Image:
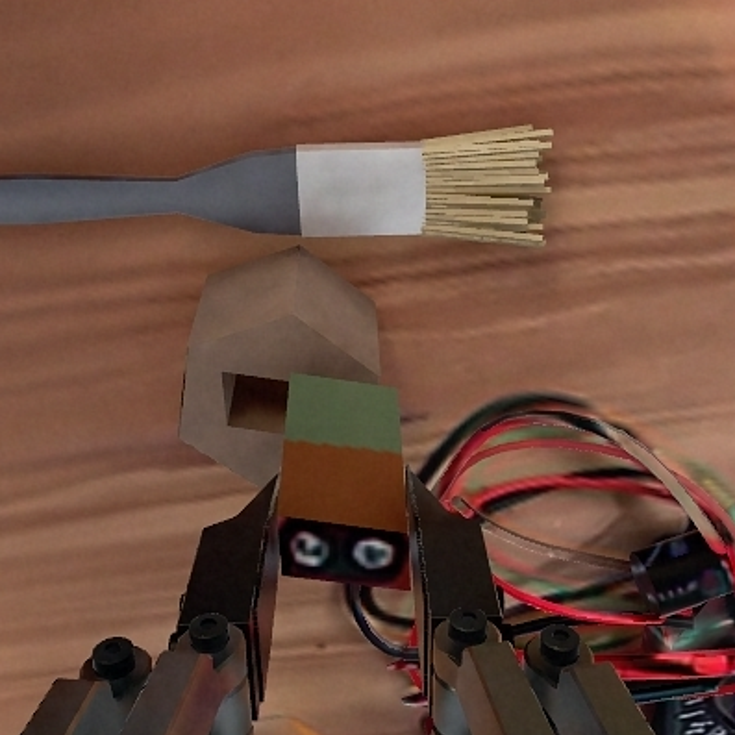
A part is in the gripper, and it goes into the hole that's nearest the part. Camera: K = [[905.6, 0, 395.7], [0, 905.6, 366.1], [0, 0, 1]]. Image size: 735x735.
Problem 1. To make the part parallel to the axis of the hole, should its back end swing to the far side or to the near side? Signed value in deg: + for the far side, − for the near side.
-4

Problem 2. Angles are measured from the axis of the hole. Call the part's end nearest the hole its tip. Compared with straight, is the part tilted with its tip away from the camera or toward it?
It's tilted with its tip toward the camera.

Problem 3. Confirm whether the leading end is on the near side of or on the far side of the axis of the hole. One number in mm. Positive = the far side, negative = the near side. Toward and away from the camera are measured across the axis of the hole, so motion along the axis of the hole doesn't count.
-9

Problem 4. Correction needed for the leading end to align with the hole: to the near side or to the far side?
Far side
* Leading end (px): [346, 407]
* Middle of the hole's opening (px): [277, 407]
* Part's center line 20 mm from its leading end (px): [346, 462]
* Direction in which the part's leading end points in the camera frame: [-0.04, -0.57, 0.82]
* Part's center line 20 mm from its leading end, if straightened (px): [347, 458]
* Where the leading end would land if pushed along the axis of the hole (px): [346, 379]
